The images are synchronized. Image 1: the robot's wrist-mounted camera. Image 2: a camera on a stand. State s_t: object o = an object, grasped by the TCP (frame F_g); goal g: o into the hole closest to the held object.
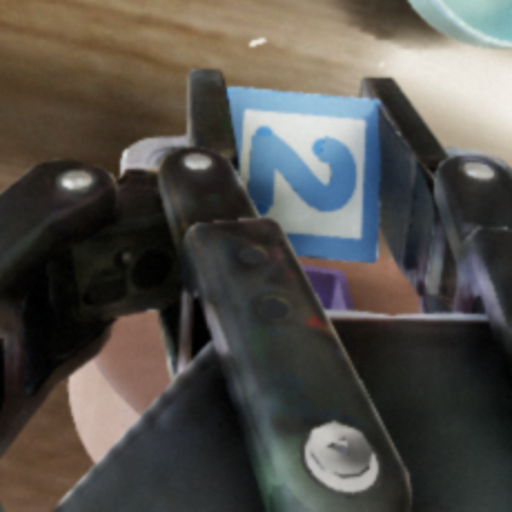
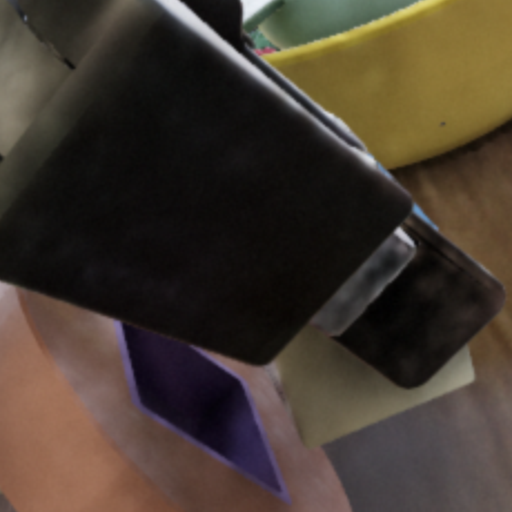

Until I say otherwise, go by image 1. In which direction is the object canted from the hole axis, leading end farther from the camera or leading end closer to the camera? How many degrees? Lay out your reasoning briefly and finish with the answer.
If it were straight, the object would be seen about 58° from end-on
It's seen about 86° from end-on
Its back end leans 86 - 58 = 28° farther from the camera, so its leading end points closer to the camera
So: Closer, 28 deg
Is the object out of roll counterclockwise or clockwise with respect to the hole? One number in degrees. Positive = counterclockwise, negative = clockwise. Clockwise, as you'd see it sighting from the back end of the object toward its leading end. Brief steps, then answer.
Across its leading end, its midline runs from (209, 243) to (358, 256)
Matched to the hole, that would run from (209, 243) to (358, 256)
So it's rolled about 0°
So: 0
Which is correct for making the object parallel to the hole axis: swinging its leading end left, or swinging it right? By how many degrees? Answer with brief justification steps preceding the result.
Leading end at (284, 249)
30 mm back along its center line: (292, 100)
If it were straight, that would be at (311, 114)
The difference has a component of 21.7 px left
At about 5.03 px/mm, that's 21.7 / 5.03 = 4.3 mm
Its back end leans asin(4.3 / 30) = 8° that way, so its leading end points right
So: Left, 8 deg
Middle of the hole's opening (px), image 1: (273, 312)
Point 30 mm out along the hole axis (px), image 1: (299, 182)
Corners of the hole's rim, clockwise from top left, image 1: (197, 254), (336, 274), (365, 381), (196, 358)
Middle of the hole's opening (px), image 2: (196, 391)
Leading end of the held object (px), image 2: (256, 334)
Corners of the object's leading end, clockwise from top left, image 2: (206, 218), (255, 310), (307, 455), (256, 353)
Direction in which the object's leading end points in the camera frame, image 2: [-0.92, 0.38, 0.04]
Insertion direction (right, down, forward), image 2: [-0.66, 0.67, 0.34]
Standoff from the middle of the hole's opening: 14.6 mm
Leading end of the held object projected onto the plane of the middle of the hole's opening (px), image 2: (196, 390)
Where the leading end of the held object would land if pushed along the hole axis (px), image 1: (271, 311)
